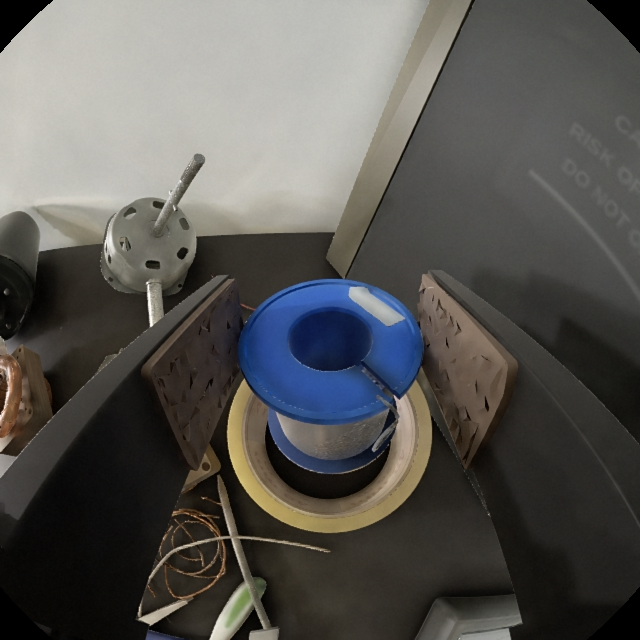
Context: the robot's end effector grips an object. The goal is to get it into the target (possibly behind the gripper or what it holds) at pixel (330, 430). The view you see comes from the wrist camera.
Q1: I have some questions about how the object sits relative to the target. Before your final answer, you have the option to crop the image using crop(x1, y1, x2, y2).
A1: crop(170, 290, 490, 610)
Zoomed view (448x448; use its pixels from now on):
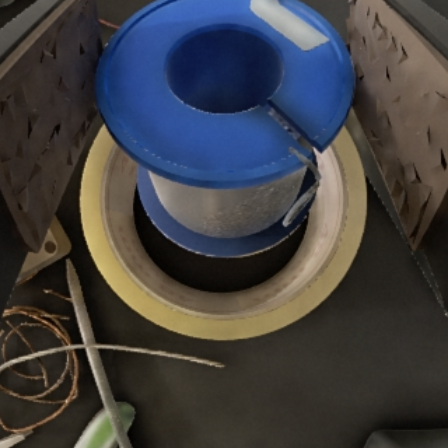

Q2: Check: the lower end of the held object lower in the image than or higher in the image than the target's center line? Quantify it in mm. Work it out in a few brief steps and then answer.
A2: Bottom at (227, 171), target at (224, 196)
Gap along the axis ≈ 22.6 mm
Pushed straight in, it lands at (225, 181)
Its miss has a component of 15.3 px toward the top of the picture
Scale that way ≈ 2.98 px/mm
Offset = 15.3 / 2.98 = 5.1 mm
Final answer: 5.1 mm higher

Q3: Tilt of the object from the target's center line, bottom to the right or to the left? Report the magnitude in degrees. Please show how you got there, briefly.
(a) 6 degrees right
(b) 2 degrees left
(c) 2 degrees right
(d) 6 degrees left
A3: Bottom at (227, 171)
30 mm back along its center line: (225, 107)
If it were straight, that would be at (232, 150)
The difference has a component of 5.3 px to the left
At about 4.8 px/mm, that's 5.3 / 4.8 = 1.1 mm
Its top leans asin(1.1 / 30) = 2° that way, so its bottom points to the right
Final answer: c

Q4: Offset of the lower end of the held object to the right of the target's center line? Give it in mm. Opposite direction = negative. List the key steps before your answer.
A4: Bottom at (227, 171), target at (224, 196)
Gap along the axis ≈ 22.6 mm
Pushed straight in, it lands at (225, 181)
Its miss has a component of 1.4 px to the right
Scale that way ≈ 3.06 px/mm
Offset = 1.4 / 3.06 = 0.5 mm
Final answer: 0.5

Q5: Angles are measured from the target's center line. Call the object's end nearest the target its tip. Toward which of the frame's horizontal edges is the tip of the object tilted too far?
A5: Toward the bottom edge

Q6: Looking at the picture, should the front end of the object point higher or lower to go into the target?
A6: higher

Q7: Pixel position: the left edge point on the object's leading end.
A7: (138, 171)

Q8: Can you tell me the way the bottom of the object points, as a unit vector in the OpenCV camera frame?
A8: [0.05, 0.71, 0.70]

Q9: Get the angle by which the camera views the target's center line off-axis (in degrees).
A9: 5
